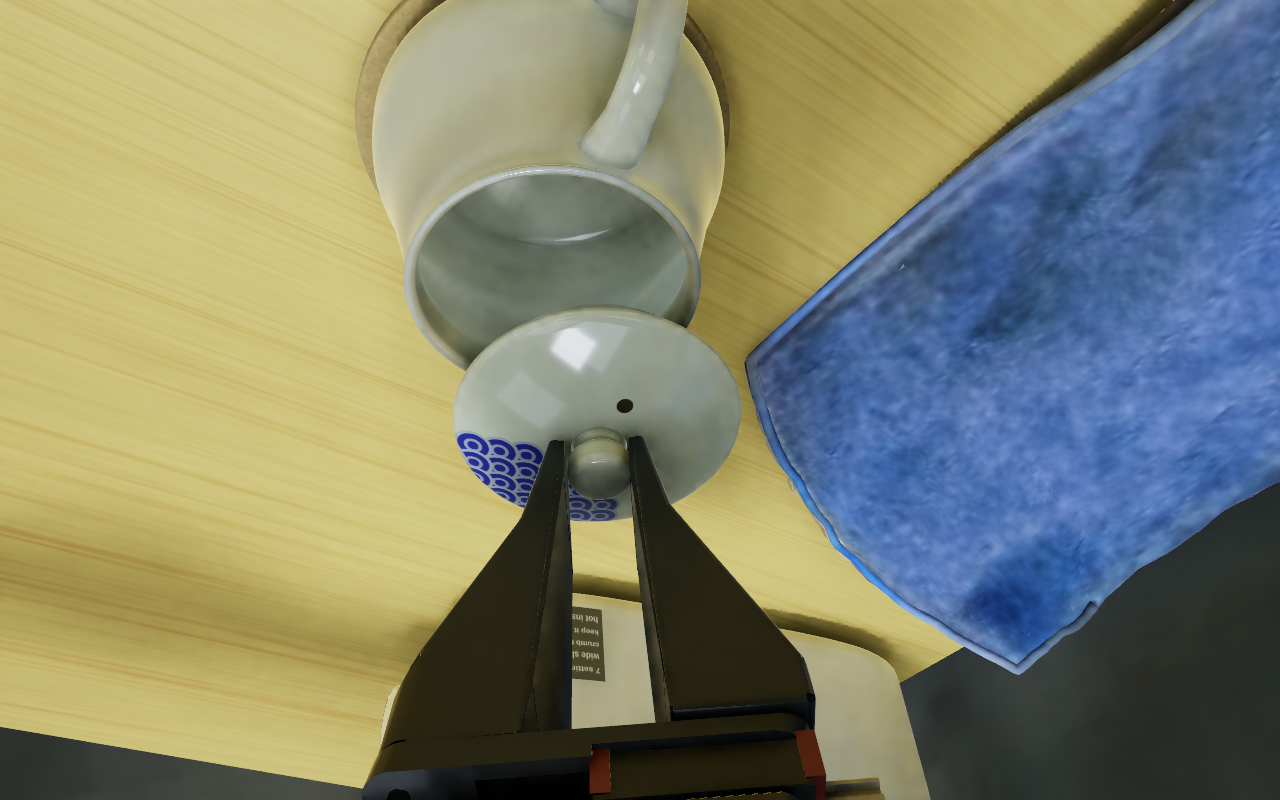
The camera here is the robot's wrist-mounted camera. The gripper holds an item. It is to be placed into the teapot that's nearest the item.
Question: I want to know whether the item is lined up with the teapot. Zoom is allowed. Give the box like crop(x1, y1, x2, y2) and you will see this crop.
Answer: crop(260, 20, 910, 670)
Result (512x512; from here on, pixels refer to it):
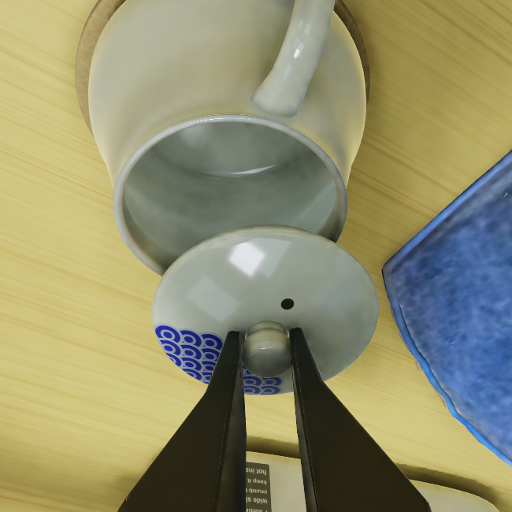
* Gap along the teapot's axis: 3.7 mm
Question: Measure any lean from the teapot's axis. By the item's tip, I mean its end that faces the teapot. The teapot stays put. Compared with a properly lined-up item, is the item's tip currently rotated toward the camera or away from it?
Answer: The tip is rotated 5.9° away from the camera.
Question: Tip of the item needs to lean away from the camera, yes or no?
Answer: No
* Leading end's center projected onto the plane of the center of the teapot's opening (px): [264, 284]
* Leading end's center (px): [265, 293]
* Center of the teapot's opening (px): [231, 214]
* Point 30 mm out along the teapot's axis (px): [233, 297]
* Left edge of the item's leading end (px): [176, 295]
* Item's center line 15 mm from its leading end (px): [266, 328]
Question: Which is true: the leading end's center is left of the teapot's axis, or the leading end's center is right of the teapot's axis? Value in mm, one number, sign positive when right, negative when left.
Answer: +8.4
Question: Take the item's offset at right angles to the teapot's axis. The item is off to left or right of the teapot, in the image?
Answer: Right
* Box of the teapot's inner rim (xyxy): [121, 124, 340, 289]
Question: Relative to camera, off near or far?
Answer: Far
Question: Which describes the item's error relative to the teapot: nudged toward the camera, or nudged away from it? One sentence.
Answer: It's nudged away from the camera.
